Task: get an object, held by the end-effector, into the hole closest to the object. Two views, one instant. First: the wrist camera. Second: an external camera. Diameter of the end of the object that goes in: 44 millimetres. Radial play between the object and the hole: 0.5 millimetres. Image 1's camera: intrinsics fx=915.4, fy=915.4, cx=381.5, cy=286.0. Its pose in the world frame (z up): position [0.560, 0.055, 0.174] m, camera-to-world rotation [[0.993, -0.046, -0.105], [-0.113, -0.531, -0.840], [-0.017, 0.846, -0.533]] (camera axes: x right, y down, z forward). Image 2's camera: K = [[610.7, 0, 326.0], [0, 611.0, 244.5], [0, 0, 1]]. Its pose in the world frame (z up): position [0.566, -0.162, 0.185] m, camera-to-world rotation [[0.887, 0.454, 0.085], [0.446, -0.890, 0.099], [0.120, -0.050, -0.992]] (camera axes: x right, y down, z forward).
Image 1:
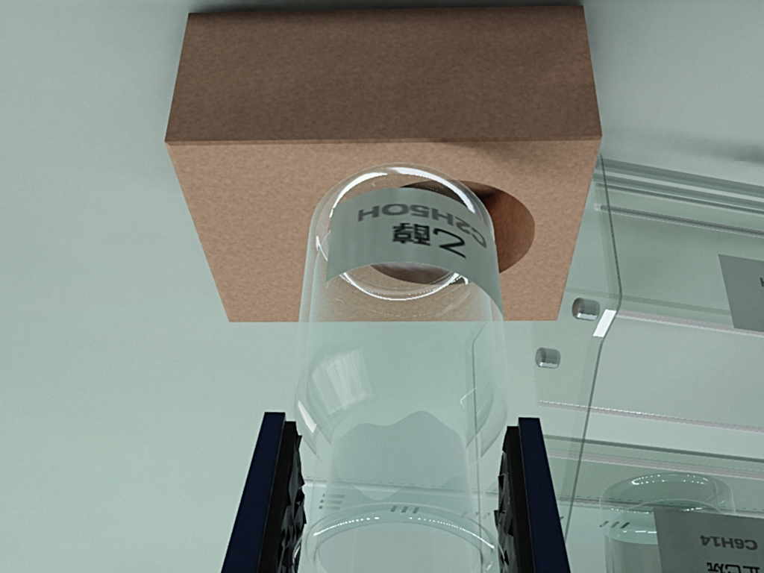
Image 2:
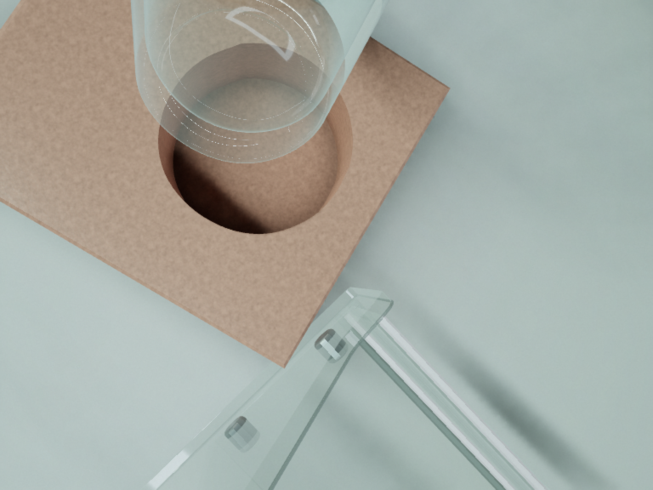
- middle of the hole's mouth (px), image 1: x=443, y=237
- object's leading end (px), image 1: x=400, y=235
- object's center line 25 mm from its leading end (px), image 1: x=399, y=308
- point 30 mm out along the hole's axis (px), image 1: x=446, y=342
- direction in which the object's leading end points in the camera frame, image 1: [0.02, -0.68, 0.73]
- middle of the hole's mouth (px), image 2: x=257, y=138
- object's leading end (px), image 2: x=237, y=76
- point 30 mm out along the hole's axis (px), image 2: x=258, y=102
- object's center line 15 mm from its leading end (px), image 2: x=245, y=38
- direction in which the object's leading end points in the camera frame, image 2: [-0.25, 0.26, 0.93]
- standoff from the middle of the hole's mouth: 5 mm
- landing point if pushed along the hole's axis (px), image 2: x=237, y=84
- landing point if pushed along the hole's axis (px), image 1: x=400, y=217

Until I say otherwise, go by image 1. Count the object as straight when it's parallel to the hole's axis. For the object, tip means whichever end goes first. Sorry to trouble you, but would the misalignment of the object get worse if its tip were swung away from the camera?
Yes

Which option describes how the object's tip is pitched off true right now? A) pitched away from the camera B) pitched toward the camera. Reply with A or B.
A

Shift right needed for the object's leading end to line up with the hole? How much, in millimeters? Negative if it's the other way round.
10

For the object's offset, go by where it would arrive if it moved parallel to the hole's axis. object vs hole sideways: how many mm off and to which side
10 mm, left

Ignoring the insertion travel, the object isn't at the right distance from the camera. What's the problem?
It's too close to the camera.

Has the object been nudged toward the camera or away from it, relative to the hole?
Toward it

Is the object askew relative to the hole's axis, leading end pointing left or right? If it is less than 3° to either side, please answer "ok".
ok

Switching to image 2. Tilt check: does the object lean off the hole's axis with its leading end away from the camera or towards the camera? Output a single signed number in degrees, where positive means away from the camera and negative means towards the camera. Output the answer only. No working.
-12.3
